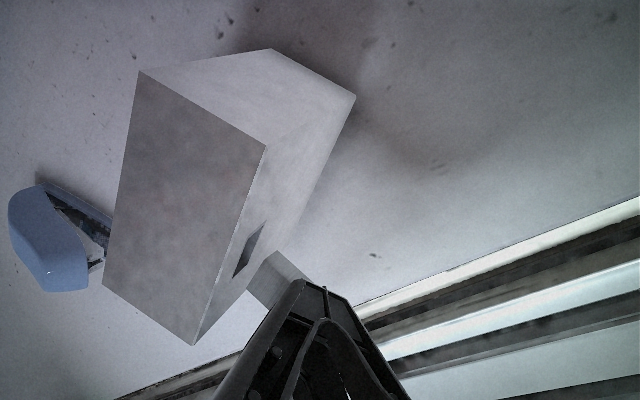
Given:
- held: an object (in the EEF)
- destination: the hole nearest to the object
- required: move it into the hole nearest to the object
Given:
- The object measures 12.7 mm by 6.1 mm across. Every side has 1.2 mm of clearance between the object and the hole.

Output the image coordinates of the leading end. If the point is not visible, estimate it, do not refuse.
x=260, y=269
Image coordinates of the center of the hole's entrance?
x=247, y=252
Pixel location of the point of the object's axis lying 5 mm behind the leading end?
x=274, y=282
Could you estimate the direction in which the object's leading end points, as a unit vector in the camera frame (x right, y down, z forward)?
[-0.75, -0.64, 0.19]
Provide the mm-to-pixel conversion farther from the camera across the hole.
0.8
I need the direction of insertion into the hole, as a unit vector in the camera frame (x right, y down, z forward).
[-0.85, -0.51, 0.15]
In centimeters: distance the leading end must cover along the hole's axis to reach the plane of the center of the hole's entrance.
0.58 cm
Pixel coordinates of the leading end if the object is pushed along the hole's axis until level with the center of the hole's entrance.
x=243, y=258
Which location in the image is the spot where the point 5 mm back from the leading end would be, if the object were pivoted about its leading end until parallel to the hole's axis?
x=276, y=279
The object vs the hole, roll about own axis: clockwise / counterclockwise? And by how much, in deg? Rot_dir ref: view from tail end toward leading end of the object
1.1° clockwise
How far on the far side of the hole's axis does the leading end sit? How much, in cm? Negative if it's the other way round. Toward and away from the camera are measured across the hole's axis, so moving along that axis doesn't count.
-0.02
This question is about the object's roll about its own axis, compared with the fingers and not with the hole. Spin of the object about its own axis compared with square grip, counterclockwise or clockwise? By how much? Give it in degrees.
6.6° counterclockwise
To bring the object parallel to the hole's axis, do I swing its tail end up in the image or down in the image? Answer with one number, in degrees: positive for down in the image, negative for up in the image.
-9.5
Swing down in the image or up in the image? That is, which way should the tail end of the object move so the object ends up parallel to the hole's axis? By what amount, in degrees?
9.5° up
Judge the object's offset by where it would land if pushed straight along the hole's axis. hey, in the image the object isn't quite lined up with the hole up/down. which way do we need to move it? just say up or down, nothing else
up
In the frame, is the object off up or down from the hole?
down
